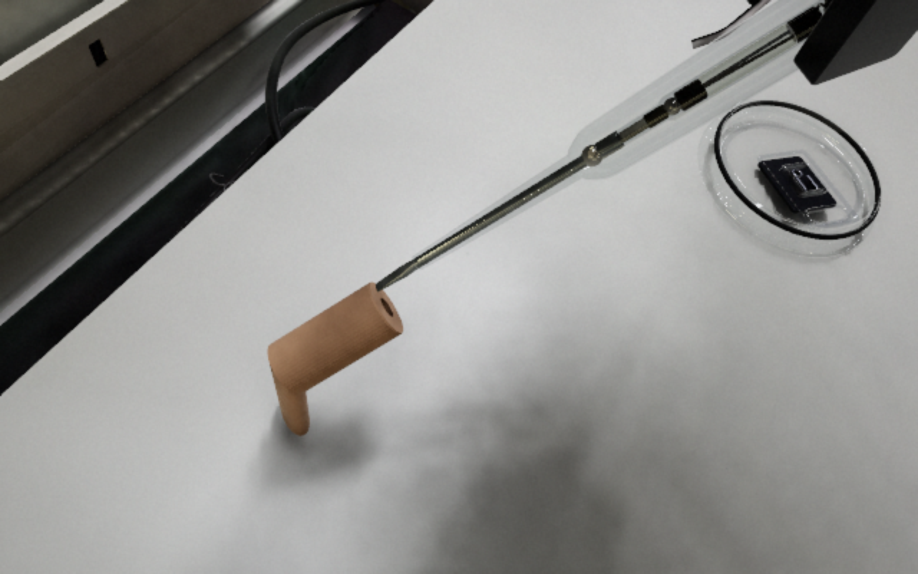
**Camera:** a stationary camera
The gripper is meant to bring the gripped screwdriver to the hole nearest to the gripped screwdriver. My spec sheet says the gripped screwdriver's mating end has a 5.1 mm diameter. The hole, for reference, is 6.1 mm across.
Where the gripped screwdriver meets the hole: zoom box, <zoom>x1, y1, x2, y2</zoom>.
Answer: <zoom>330, 230, 480, 380</zoom>
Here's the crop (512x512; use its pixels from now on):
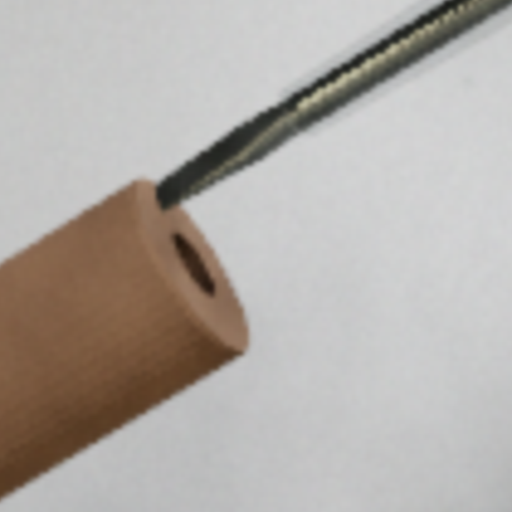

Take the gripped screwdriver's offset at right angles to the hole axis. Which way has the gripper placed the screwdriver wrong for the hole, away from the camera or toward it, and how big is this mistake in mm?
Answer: Toward the camera, 4.8 mm.

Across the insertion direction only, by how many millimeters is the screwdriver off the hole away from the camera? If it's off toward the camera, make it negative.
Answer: -4.8 mm
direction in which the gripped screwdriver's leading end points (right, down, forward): [-0.82, 0.48, 0.32]

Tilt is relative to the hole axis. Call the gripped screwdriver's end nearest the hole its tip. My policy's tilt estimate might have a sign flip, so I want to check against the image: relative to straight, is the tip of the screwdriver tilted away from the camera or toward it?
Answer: The tip is tilted away from the camera.

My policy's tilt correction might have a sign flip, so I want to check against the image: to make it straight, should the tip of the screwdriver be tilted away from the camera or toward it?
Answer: The tip should be tilted toward the camera.
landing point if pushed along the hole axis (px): (142, 208)
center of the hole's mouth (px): (194, 264)
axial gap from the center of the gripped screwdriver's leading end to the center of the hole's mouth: 1.5 mm
